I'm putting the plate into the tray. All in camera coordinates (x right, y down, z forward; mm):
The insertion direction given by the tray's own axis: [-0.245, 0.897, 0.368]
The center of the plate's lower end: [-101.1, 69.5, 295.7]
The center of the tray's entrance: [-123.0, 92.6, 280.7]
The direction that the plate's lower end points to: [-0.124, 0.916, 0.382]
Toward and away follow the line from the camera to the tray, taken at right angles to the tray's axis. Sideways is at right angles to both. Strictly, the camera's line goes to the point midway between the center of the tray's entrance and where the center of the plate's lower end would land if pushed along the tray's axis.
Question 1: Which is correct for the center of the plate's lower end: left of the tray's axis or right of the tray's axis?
right
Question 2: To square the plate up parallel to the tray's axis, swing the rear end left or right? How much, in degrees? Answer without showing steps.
7° right
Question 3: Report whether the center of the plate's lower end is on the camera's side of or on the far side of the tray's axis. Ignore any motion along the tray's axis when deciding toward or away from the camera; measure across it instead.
far side
